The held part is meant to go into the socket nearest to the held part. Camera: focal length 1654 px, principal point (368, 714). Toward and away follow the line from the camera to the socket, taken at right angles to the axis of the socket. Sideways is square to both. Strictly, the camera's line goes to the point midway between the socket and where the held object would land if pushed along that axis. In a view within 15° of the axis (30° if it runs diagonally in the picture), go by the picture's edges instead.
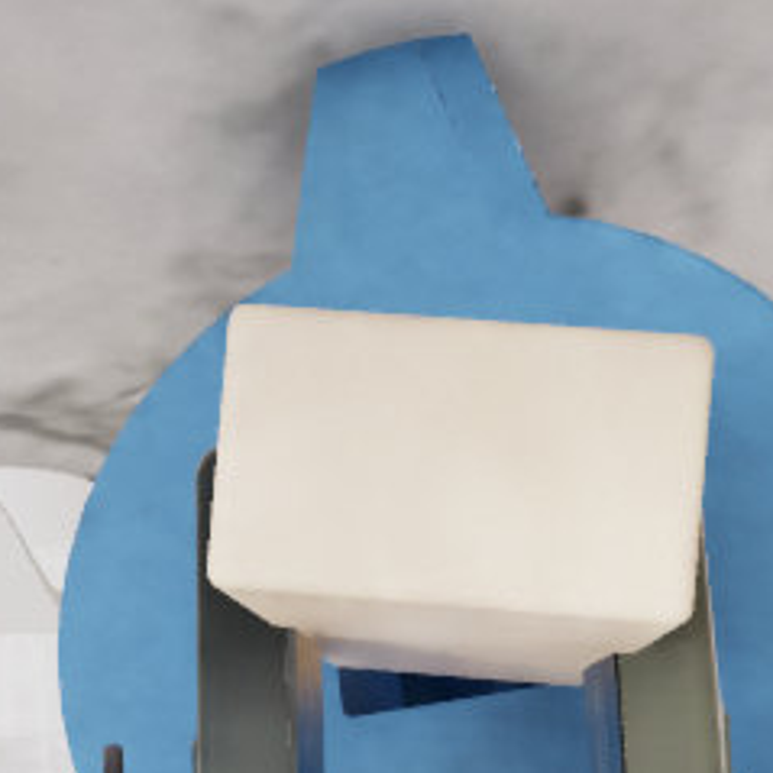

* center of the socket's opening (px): (469, 610)
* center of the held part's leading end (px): (463, 600)
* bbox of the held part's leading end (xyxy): [328, 515, 599, 687]
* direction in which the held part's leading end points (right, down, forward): [0.06, 0.03, 1.00]
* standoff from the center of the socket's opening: 3.7 mm
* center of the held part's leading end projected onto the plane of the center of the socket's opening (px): (468, 611)
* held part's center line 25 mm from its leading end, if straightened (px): (418, 514)
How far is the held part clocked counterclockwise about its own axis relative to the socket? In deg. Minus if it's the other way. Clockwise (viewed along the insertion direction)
-13
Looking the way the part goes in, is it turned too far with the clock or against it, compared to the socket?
With it
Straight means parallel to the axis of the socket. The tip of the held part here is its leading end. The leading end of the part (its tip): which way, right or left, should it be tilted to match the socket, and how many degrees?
Right, 2°
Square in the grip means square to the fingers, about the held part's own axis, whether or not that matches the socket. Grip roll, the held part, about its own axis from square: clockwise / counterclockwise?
clockwise
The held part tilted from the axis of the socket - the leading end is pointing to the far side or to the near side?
far side
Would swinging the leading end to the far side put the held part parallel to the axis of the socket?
no
